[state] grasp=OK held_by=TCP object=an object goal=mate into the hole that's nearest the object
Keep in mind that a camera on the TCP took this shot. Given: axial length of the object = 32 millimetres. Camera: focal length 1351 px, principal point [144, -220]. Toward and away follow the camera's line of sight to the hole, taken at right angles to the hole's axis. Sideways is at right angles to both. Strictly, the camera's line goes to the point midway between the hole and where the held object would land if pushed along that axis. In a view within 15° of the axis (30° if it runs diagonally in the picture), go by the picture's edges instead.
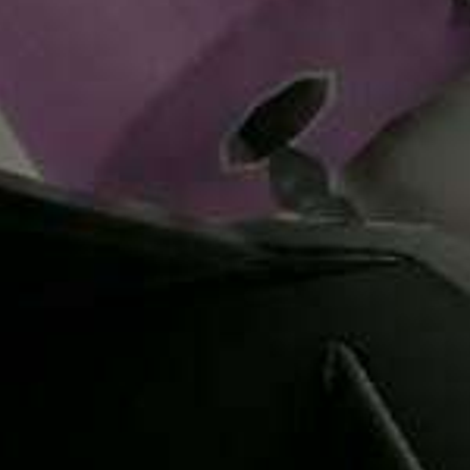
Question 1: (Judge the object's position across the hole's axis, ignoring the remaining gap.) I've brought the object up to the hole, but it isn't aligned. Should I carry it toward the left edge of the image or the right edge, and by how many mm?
The right edge, 1.9 mm
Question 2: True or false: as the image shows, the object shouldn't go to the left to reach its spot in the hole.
True
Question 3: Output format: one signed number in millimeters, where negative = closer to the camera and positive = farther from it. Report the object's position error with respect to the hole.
-3.8
